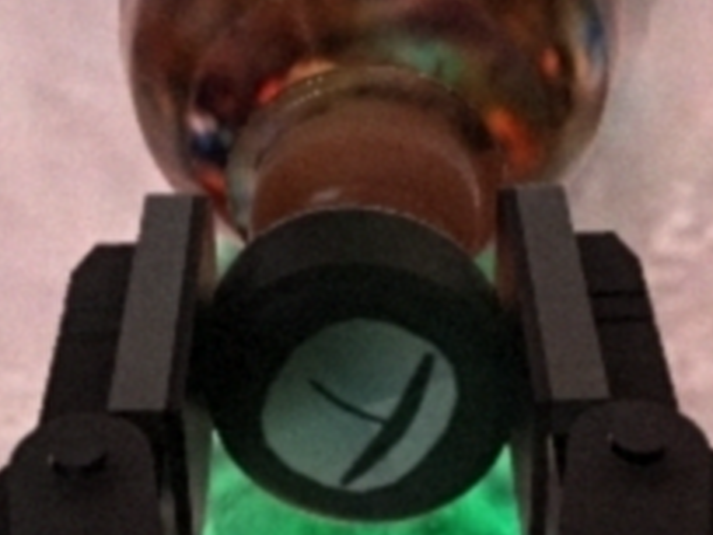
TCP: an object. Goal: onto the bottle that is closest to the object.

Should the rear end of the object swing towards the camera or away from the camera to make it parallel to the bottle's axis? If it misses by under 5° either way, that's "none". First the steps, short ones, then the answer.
If it were straight, the object would be seen about 38° from end-on
It's seen about 30° from end-on
Its rear end leans 38 - 30 = 8° towards the camera, so its leading end points away from the camera
So: Away

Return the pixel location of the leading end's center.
(357, 325)

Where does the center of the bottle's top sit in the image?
(363, 262)

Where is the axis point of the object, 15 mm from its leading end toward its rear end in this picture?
(357, 403)

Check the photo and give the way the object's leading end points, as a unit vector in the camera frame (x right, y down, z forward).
[-0.01, -0.42, 0.91]

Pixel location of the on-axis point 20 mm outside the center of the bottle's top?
(360, 379)

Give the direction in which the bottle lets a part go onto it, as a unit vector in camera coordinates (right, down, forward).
[0.00, -0.54, 0.84]

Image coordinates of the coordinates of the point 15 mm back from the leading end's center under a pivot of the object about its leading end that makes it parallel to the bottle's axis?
(354, 420)

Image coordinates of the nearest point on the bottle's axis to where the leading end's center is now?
(361, 326)

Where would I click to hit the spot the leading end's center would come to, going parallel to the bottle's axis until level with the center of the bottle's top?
(358, 261)

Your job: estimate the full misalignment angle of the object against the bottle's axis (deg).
8°
